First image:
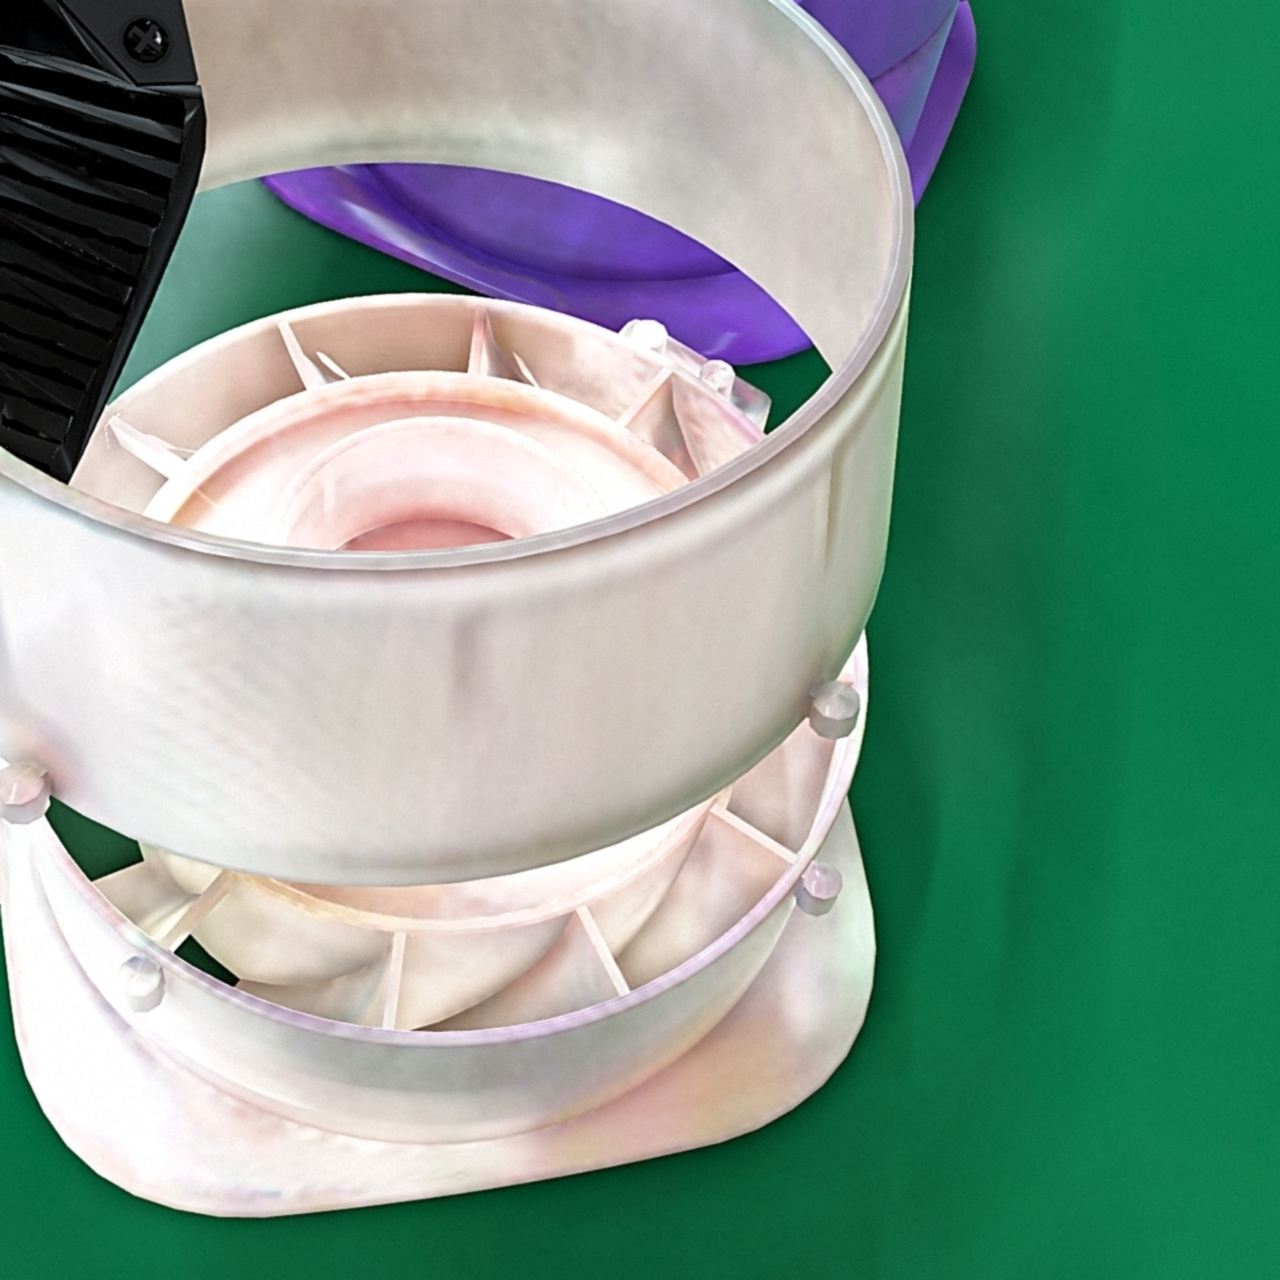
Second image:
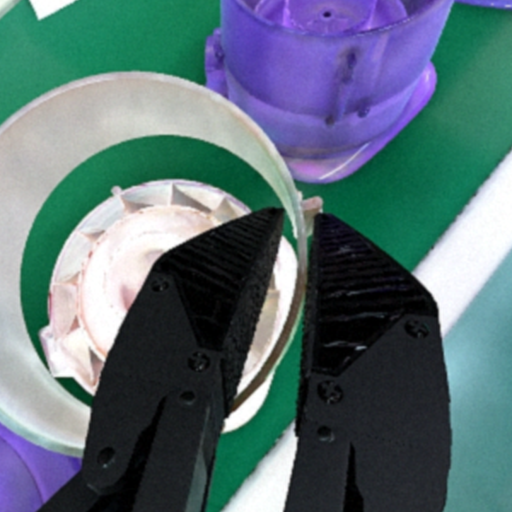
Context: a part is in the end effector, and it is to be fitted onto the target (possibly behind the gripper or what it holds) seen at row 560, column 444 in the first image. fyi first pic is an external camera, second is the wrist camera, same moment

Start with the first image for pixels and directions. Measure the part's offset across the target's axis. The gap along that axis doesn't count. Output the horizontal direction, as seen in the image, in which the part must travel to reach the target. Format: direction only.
right

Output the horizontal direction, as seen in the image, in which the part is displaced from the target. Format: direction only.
left

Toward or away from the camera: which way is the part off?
Toward the camera

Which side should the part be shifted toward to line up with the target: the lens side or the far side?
the far side

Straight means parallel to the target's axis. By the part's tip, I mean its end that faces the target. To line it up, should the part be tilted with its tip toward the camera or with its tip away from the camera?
Tilt it 7° with its tip away from the camera.

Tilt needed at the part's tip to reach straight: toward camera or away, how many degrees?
Away, 7°

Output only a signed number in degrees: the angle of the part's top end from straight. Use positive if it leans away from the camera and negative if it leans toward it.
7

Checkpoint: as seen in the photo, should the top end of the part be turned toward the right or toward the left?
right

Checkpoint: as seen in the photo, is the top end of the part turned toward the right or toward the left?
left
